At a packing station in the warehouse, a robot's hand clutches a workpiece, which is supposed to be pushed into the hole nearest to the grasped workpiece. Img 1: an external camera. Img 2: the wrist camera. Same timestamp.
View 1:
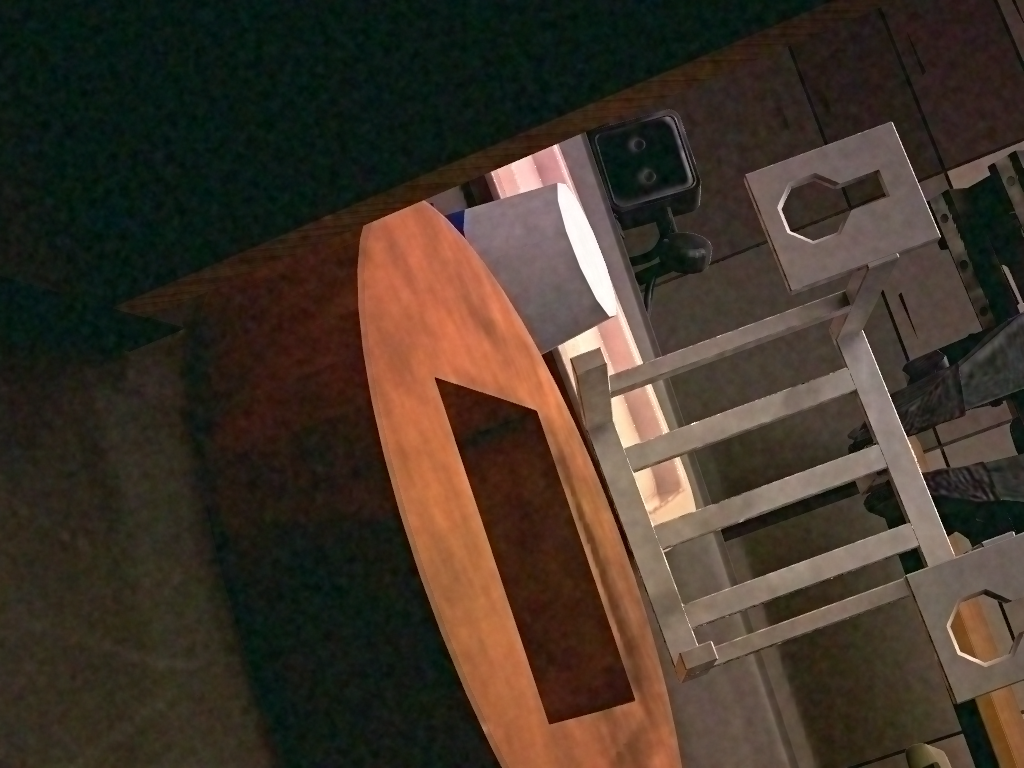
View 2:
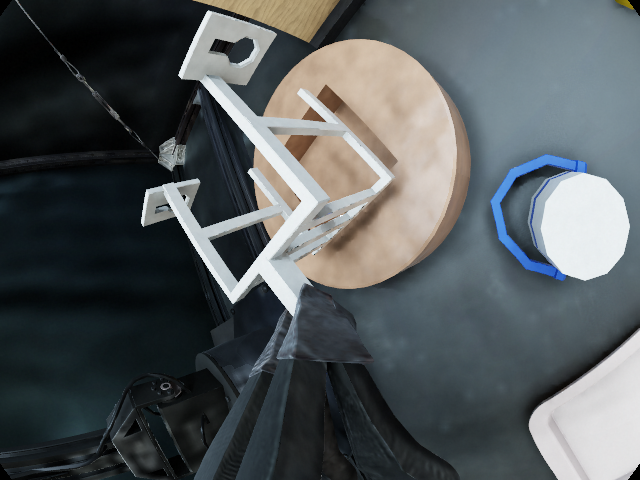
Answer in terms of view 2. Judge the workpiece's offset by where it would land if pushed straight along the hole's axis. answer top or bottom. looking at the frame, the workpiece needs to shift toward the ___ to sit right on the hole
top

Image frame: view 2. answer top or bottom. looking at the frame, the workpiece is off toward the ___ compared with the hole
bottom

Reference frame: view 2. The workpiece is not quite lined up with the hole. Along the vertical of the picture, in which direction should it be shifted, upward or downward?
Upward

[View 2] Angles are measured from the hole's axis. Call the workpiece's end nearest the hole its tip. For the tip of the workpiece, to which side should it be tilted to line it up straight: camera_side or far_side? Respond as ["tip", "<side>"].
["tip", "camera_side"]

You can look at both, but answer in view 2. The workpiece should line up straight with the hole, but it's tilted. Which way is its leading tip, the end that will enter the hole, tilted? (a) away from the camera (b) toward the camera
a

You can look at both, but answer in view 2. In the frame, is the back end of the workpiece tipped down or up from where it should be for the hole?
down

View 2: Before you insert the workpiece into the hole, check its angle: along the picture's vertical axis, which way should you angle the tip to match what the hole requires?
Down

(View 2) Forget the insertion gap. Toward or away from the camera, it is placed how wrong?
Too much toward the camera

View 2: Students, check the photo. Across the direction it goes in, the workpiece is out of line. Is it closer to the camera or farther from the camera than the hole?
Closer

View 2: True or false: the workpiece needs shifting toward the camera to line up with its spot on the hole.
False
